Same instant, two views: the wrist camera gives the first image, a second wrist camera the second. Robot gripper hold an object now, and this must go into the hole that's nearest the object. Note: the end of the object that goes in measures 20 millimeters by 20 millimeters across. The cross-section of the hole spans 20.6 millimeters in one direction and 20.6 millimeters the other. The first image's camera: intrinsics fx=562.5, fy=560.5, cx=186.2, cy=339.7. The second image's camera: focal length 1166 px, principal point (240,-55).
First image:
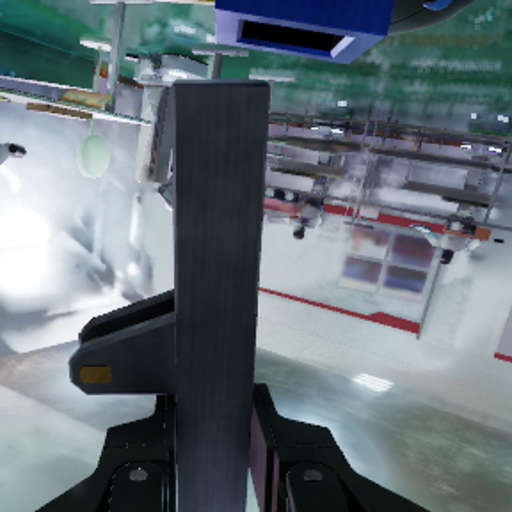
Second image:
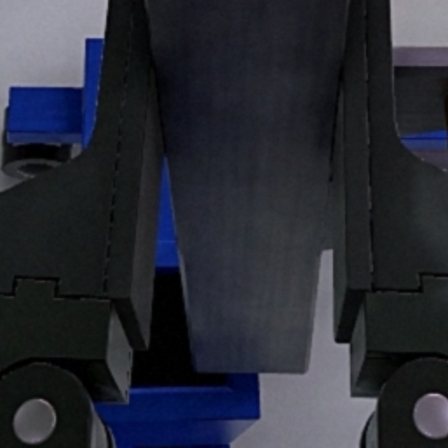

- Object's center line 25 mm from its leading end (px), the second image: (251,260)
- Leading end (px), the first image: (218,80)
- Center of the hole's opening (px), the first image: (290,39)
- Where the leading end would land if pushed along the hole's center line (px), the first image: (226,29)
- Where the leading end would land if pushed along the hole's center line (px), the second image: (243,328)
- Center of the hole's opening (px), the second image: (170,327)
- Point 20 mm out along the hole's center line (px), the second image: (181,304)
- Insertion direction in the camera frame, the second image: [-0.14, 0.48, 0.86]
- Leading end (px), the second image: (251,317)
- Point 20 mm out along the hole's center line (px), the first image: (271,139)
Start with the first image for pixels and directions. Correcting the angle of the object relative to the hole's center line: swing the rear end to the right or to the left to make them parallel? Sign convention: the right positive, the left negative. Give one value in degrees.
-8
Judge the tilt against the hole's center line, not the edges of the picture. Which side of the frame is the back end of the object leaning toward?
Right
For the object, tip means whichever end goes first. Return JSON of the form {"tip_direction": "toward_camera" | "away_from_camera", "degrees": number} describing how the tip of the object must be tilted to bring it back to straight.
{"tip_direction": "away_from_camera", "degrees": 10}
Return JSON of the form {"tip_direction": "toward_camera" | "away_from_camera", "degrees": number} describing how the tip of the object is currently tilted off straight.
{"tip_direction": "toward_camera", "degrees": 10}
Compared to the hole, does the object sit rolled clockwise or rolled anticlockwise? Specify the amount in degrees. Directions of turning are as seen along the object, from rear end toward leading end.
4 degrees clockwise
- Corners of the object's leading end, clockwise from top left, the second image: (197,262), (307,264), (308,375), (192,373)
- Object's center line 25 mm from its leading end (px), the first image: (216,197)
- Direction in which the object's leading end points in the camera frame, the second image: [0.01, 0.62, 0.79]
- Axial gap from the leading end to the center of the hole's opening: 9.9 mm
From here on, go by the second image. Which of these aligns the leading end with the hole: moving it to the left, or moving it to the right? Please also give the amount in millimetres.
13.5 mm left
